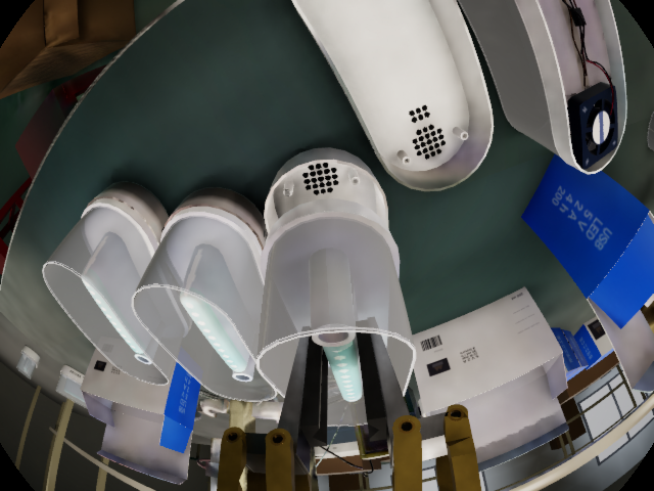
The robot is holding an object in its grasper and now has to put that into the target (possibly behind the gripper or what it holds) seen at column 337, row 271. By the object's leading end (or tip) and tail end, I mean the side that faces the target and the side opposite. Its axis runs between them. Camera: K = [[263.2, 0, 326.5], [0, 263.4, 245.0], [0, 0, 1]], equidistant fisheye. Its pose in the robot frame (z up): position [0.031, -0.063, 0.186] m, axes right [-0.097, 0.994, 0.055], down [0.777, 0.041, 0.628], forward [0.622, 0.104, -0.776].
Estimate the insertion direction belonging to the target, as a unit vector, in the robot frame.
[0.00, 0.00, -1.00]
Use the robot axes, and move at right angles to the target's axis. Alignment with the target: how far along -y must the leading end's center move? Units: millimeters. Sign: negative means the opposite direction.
1
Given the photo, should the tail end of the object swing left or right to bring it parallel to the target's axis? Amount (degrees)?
1° right
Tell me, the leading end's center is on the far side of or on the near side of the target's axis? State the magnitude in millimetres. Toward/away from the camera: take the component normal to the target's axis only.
9 mm to the far side
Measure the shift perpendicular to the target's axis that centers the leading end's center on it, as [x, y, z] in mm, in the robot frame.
[-9.2, -1.0, 0.0]
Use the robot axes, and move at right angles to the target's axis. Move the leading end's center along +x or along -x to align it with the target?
-x
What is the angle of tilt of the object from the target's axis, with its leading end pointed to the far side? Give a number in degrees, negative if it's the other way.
-1
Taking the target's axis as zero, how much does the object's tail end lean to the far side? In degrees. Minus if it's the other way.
1
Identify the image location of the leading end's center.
(339, 302)
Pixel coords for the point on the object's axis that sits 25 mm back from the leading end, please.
(342, 331)
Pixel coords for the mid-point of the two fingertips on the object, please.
(341, 338)
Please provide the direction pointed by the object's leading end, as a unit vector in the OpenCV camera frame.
[-0.04, -0.65, 0.76]
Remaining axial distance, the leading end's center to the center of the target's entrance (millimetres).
24 mm
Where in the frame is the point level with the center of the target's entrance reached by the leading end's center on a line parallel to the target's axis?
(336, 279)
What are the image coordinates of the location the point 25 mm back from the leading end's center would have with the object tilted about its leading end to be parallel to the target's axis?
(342, 331)
